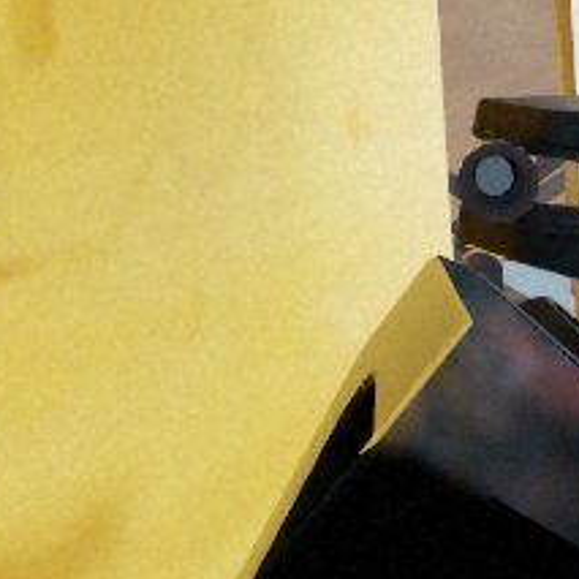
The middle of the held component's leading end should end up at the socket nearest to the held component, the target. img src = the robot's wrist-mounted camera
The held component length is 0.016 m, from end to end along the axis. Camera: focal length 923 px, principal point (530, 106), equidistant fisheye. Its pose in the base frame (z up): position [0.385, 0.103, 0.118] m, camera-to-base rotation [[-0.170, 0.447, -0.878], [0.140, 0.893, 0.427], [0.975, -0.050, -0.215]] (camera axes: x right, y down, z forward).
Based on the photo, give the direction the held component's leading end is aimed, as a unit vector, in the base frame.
[-0.98, 0.13, -0.18]
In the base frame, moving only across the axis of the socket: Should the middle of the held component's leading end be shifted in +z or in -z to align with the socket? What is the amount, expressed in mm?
+z, 2.1 mm
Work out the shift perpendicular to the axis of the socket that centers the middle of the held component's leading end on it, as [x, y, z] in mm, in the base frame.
[-4.5, -7.6, 2.1]
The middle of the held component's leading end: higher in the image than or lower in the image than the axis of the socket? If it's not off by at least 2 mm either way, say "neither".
Lower
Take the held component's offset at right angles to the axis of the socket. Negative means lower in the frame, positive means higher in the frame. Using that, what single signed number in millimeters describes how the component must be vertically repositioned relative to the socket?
+8.9 mm
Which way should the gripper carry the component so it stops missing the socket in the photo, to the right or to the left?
It should carry it to the right.
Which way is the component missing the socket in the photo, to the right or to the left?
It's missing it to the left.
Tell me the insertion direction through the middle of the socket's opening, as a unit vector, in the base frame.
[-0.86, 0.43, -0.26]
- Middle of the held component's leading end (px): (480, 272)
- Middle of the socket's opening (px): (497, 182)
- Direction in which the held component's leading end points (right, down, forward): [0.01, -0.31, 0.95]
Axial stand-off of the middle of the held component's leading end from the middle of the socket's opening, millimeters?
Can't tell exactly when looking along the axis: roughly 0 to 5 mm. A look from the side would settle it.
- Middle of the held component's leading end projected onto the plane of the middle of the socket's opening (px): (480, 269)
